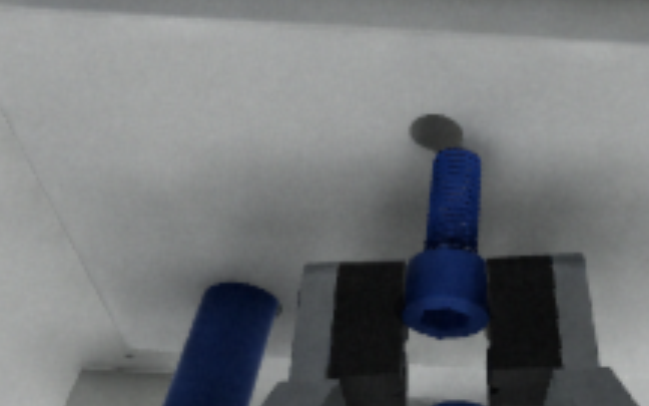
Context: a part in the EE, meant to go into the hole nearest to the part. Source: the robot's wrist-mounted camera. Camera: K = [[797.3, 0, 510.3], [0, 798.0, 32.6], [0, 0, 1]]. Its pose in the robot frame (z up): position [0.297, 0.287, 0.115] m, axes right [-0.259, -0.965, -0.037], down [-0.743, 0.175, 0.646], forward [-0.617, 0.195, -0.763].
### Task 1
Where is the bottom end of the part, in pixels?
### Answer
[457, 160]
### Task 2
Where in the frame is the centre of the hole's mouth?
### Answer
[435, 133]
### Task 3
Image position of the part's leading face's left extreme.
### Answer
[432, 158]
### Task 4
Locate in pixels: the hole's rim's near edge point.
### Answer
[437, 115]
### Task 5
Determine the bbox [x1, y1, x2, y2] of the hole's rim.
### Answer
[409, 114, 461, 150]
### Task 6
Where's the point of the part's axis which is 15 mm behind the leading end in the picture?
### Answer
[451, 238]
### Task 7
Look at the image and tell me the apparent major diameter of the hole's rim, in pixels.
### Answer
53
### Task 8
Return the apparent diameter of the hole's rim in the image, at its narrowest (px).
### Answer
35
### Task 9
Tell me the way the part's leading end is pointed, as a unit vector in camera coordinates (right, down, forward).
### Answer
[0.01, -0.70, 0.72]
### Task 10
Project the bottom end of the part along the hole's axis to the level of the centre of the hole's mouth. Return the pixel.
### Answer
[459, 145]
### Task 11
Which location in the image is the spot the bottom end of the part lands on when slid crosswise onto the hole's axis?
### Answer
[433, 148]
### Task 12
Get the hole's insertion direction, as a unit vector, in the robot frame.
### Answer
[0.00, 0.00, -1.00]
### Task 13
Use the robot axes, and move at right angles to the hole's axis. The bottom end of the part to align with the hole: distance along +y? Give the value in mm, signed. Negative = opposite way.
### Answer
3.0
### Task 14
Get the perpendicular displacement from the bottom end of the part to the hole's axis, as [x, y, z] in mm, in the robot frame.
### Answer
[3.9, 3.0, 0.0]
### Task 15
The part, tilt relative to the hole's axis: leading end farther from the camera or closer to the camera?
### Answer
closer
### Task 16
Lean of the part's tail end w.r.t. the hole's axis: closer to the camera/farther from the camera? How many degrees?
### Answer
4° farther
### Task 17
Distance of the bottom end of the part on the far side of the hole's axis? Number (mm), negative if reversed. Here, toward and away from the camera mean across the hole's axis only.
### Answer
2.4
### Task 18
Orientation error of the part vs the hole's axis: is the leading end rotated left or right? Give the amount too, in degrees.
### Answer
2° left
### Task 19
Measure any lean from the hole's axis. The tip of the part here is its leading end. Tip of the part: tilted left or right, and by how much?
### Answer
Left by 2°
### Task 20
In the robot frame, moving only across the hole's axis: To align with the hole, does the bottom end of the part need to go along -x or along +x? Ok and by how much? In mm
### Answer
3.9 mm +x
